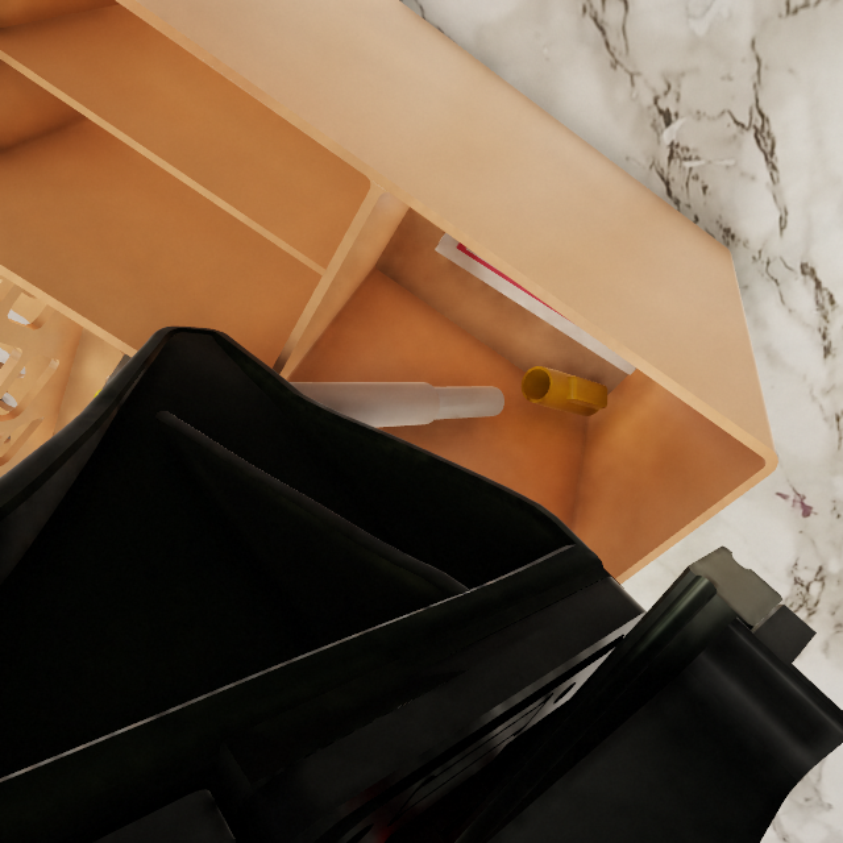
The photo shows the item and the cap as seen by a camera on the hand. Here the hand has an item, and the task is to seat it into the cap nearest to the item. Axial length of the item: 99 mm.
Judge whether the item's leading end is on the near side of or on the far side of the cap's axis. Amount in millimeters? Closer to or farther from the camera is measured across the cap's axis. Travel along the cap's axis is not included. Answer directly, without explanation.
3.4 mm to the far side
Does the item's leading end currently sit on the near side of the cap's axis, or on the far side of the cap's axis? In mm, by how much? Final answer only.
3.4 mm to the far side
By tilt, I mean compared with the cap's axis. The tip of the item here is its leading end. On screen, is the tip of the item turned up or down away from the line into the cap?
up
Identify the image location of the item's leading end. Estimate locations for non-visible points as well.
(492, 401)
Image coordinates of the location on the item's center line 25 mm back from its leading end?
(426, 403)
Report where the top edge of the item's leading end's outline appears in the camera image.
(494, 386)
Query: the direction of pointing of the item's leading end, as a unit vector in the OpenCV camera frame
[0.68, -0.04, 0.74]
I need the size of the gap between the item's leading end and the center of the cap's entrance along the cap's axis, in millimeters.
12.5
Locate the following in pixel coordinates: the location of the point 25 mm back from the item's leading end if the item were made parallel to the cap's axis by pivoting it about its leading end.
(428, 386)
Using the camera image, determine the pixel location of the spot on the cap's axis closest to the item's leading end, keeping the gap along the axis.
(510, 376)
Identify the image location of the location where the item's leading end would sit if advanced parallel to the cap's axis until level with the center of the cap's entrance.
(519, 407)
